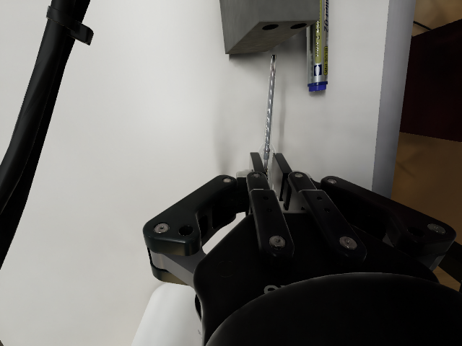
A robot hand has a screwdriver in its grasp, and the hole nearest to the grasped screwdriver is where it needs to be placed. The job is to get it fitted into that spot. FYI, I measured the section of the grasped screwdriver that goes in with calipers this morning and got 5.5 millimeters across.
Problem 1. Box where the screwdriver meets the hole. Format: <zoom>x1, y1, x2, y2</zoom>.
<zoom>220, 20, 320, 120</zoom>
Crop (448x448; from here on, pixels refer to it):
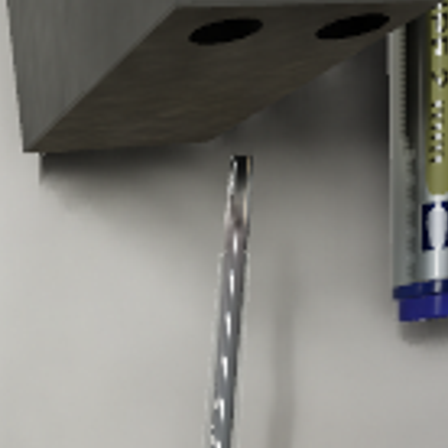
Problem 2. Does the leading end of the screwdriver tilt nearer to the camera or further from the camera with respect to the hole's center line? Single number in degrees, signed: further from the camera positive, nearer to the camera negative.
4
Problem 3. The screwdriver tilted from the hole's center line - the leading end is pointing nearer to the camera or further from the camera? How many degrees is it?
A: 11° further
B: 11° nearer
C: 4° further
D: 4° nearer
C
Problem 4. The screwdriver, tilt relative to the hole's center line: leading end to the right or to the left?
Right
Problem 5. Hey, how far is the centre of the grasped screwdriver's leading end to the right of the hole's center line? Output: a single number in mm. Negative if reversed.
2
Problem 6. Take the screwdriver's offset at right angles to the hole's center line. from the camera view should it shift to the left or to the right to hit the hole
to the left
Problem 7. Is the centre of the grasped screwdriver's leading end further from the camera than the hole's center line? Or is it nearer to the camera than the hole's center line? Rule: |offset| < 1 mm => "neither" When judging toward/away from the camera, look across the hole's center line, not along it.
Further
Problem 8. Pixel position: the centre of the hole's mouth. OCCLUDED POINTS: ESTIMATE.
(225, 31)
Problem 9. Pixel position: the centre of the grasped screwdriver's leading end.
(242, 156)
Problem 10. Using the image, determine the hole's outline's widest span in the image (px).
76
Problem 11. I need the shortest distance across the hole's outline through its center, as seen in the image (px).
22
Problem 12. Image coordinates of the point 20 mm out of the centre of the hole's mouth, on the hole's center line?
(233, 182)
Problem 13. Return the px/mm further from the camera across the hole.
2.1
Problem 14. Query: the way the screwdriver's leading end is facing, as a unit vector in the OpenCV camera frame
[0.03, -0.96, -0.27]
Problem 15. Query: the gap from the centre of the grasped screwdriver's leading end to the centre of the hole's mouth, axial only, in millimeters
16
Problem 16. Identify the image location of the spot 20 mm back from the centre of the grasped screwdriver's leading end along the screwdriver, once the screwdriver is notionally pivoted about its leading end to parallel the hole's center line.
(248, 296)
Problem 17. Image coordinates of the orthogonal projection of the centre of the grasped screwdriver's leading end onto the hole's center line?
(231, 155)
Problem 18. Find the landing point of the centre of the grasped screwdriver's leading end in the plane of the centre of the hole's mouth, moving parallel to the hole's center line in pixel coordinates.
(236, 34)
